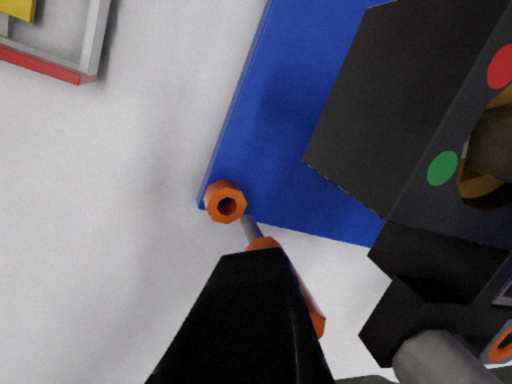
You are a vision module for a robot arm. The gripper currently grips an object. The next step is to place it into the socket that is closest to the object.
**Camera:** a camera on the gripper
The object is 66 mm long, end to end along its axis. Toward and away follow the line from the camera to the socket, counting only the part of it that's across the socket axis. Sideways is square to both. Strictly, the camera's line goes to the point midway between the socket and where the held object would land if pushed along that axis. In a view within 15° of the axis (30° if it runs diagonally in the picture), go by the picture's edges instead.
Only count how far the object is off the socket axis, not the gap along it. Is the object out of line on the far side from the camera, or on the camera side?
On the far side from the camera, 2 mm.

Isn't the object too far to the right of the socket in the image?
Yes

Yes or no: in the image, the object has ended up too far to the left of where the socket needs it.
No
